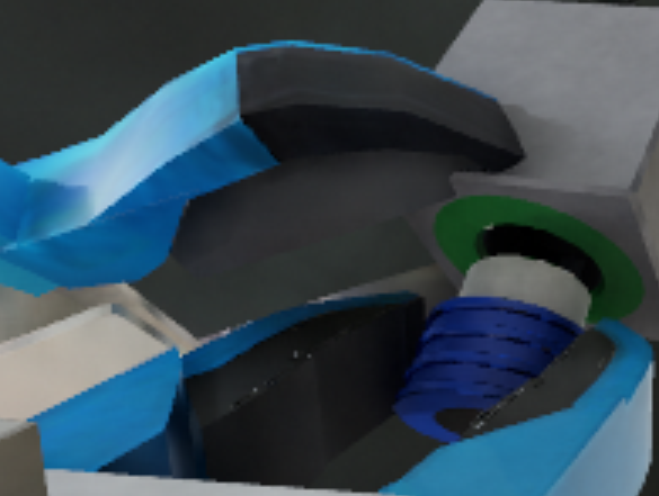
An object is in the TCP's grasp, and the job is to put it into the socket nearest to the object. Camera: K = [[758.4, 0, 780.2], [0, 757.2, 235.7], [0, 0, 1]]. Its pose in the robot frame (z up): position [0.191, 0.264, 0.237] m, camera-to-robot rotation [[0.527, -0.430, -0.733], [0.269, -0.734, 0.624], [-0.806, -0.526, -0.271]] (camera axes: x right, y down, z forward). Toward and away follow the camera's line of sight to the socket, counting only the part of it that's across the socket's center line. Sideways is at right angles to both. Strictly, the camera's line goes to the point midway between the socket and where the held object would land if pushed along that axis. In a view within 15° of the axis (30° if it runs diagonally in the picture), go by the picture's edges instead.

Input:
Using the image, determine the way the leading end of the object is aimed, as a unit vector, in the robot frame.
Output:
[-0.02, 0.98, 0.21]
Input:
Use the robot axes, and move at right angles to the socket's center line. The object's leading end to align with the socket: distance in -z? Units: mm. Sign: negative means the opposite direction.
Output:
0
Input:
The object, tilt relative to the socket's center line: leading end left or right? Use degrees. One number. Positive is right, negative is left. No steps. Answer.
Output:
-6.1
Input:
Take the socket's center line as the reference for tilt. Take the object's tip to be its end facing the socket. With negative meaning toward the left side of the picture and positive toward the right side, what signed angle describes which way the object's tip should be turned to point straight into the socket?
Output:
+6.1°
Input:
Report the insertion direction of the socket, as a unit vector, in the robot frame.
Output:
[0.00, 0.99, 0.11]
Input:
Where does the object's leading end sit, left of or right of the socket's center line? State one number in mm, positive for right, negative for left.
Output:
0
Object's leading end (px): (530, 286)
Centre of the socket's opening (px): (540, 264)
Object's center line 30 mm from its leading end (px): (498, 391)
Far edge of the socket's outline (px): (528, 291)
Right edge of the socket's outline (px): (600, 289)
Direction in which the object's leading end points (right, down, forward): [0.08, -0.82, 0.57]
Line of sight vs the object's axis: 62.6°
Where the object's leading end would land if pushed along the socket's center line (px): (540, 264)
